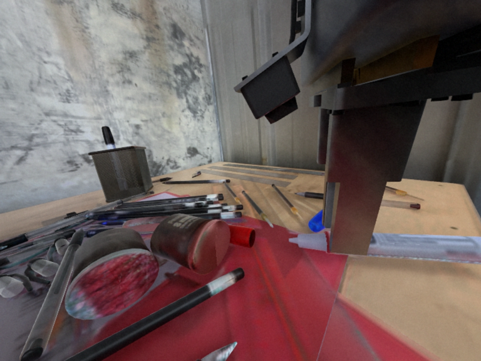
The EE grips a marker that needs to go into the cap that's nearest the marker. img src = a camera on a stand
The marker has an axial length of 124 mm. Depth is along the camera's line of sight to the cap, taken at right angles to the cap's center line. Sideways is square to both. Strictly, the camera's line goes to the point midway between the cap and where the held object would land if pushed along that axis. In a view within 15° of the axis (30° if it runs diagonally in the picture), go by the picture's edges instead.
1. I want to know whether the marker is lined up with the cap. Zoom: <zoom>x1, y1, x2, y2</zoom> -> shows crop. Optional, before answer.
<zoom>220, 170, 350, 300</zoom>
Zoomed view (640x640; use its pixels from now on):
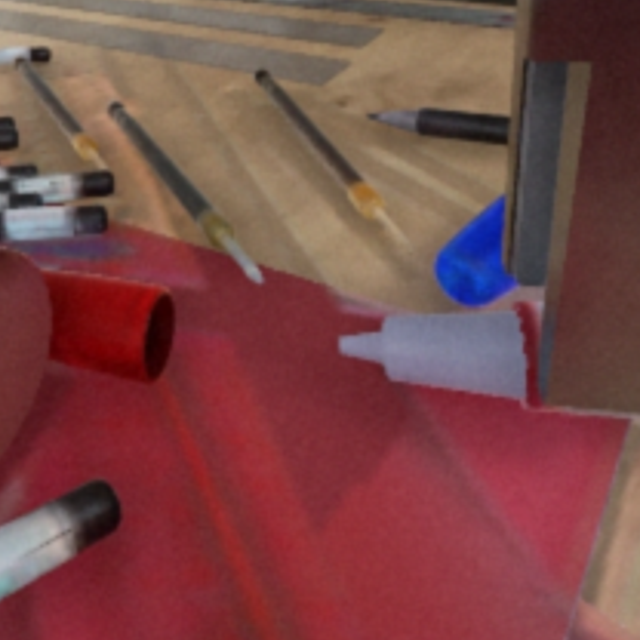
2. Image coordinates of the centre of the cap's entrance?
(159, 335)
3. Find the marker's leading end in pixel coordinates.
(340, 345)
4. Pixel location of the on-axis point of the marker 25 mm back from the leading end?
(523, 356)
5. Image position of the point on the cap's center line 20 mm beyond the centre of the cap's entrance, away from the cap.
(277, 360)
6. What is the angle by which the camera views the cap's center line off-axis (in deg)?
71°
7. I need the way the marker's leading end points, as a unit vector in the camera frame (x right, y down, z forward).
[-0.95, 0.05, 0.32]
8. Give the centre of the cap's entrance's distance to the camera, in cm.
14.6 cm
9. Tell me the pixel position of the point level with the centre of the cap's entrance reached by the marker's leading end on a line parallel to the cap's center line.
(157, 309)
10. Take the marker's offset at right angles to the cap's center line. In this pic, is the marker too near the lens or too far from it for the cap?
Too near
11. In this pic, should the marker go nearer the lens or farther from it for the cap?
Farther
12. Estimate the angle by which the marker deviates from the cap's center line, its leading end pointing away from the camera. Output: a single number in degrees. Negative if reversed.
-4
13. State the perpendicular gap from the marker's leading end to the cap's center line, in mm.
5 mm
